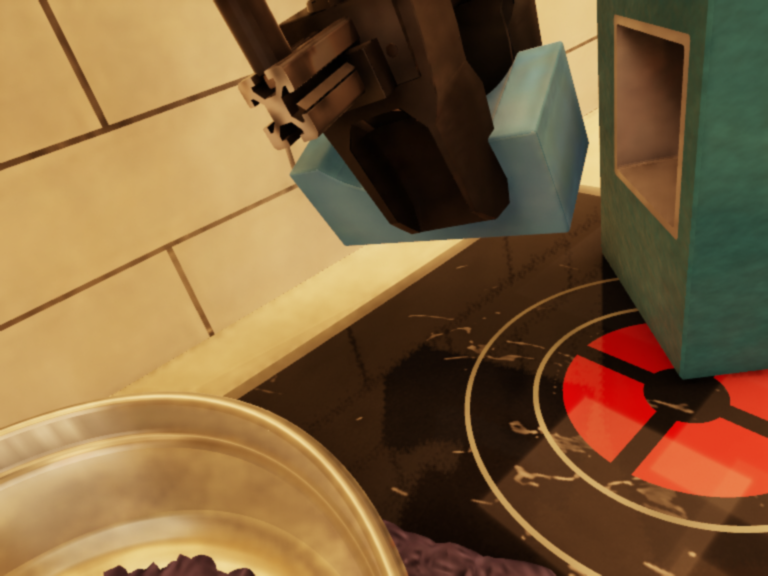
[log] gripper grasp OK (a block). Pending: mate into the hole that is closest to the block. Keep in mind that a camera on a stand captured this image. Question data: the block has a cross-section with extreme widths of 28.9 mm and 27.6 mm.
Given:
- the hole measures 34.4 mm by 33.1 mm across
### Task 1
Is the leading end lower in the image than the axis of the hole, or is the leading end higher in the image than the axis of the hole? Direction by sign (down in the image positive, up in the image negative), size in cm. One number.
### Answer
0.04
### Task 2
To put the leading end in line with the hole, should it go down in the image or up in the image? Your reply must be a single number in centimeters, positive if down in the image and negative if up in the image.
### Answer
-0.04
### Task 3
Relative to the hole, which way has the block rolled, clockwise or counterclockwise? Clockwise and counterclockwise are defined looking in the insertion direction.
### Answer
clockwise
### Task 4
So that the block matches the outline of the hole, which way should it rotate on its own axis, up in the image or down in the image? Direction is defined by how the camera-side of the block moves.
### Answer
up
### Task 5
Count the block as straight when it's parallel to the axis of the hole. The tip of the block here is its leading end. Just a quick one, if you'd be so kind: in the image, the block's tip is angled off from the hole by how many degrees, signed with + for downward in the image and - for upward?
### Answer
+2°
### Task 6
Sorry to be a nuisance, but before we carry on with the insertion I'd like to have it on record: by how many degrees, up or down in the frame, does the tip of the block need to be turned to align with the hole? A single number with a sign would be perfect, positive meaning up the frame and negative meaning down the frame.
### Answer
+2°
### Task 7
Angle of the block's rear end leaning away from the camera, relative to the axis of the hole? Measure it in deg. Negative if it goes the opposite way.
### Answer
27
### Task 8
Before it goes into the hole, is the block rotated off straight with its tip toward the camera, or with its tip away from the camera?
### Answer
It's rotated with its tip toward the camera.
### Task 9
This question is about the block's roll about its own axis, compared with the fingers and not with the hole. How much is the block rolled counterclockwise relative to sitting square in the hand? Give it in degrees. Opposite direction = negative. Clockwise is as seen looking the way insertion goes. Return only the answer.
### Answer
-12
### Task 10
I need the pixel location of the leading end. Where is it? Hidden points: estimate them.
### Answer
(566, 137)
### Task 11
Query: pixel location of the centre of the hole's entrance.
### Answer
(643, 120)
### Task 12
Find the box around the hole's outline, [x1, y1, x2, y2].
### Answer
[616, 23, 684, 228]
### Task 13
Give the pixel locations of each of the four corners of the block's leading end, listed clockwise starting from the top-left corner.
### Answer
(562, 38), (590, 143), (570, 233), (535, 131)
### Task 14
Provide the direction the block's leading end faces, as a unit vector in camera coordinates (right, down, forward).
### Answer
[0.82, 0.00, -0.57]
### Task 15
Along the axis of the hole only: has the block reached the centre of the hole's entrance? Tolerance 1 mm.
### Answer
no
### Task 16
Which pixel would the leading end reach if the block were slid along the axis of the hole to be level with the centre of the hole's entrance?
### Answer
(643, 122)
